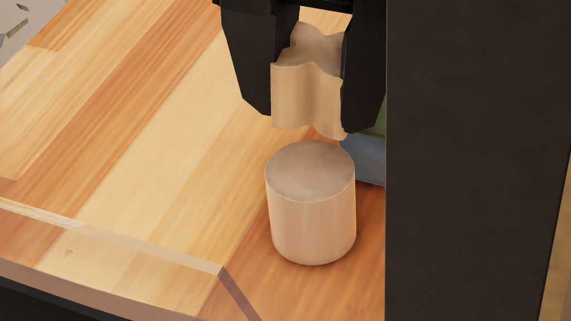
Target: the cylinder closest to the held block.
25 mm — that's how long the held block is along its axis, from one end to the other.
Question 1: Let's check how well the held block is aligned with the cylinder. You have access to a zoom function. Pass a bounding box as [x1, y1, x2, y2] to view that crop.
[190, 10, 460, 280]
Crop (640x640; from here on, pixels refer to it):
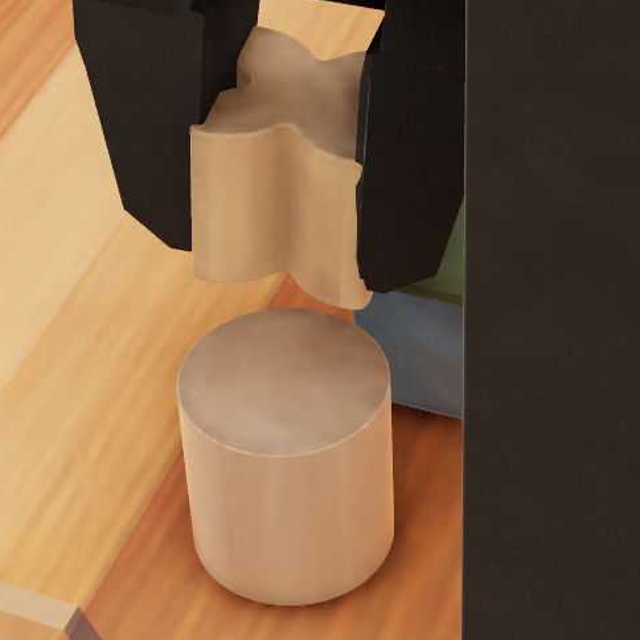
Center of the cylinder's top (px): (282, 378)
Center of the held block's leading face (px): (301, 240)
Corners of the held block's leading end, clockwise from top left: (242, 170), (411, 203), (365, 316), (187, 279)
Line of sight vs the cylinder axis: 46°
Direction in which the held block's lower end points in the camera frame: [0.00, 0.73, 0.68]
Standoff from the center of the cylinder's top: 10.2 mm
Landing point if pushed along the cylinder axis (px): (304, 296)
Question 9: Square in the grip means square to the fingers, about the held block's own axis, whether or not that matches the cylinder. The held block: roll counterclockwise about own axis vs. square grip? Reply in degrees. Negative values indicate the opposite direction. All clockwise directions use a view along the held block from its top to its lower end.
0
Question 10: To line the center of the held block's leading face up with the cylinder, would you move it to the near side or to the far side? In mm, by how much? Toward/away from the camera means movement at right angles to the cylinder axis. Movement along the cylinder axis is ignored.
Near side, 16.1 mm
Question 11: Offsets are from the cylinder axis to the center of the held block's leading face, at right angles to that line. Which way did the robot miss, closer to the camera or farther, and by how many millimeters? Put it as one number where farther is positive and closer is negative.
+16.1 mm
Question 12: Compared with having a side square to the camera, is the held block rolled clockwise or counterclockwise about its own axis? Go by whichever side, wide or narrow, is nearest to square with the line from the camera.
Clockwise
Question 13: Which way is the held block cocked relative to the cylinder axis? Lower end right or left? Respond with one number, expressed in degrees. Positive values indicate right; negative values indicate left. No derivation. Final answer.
-4
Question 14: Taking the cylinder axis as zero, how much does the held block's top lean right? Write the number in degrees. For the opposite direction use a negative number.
+4
